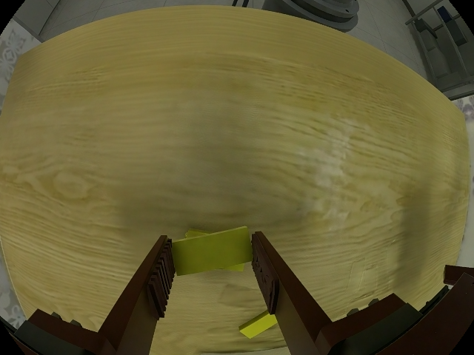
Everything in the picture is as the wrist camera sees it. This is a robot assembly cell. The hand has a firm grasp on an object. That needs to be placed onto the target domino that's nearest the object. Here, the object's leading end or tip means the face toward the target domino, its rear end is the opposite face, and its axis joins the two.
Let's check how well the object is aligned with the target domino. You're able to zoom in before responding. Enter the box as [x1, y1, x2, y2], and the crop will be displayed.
[140, 150, 270, 280]
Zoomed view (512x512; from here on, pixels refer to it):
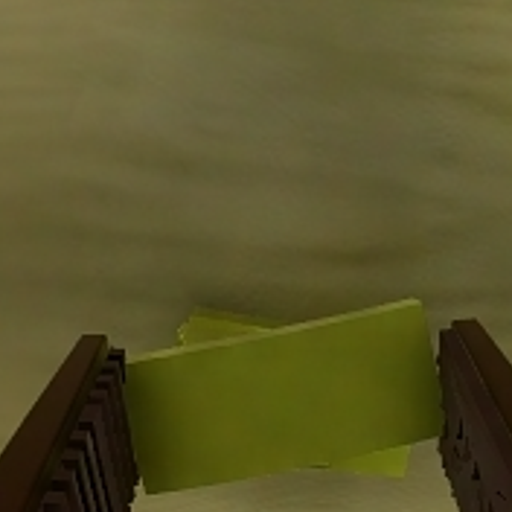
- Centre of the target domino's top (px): (294, 419)
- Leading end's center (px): (281, 393)
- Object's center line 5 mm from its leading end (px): (281, 401)
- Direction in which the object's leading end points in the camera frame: [-0.11, 0.15, 0.98]
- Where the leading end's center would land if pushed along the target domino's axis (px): (284, 342)
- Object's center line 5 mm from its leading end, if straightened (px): (281, 406)
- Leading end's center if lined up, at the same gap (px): (294, 482)
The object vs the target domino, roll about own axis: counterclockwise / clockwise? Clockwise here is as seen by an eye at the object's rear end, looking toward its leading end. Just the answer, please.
Counterclockwise
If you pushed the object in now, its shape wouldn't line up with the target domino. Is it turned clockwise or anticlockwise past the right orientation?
It's turned anticlockwise past it.
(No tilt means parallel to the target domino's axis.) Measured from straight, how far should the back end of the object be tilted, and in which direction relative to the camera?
9.5°, away from the camera
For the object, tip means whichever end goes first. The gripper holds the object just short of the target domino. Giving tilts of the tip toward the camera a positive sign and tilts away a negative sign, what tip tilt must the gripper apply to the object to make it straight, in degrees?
+9.5°
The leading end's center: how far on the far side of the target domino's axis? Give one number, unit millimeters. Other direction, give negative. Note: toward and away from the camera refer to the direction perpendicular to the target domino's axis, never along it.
-15.4
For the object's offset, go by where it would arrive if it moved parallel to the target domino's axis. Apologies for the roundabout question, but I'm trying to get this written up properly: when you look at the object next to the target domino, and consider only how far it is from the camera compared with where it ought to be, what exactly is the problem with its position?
It's too close to the camera
